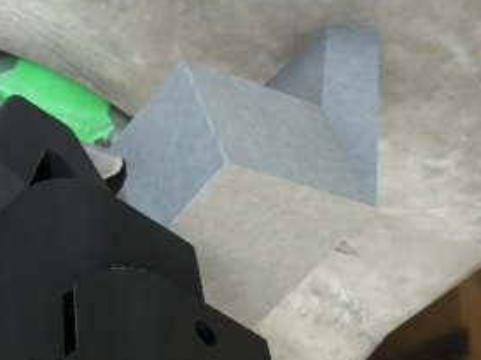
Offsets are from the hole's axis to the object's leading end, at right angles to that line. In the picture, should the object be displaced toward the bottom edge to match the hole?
Yes
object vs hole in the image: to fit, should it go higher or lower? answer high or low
low
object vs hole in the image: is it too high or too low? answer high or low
high
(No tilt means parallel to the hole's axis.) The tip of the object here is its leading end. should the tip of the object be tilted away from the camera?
no
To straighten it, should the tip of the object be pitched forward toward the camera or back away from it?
The tip should be pitched forward toward the camera.
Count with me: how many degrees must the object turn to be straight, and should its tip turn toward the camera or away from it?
10.0 degrees, toward the camera.
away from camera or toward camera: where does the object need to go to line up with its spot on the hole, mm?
away from camera, 4.7 mm
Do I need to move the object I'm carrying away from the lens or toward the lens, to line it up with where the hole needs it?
I need to move it away from the lens.
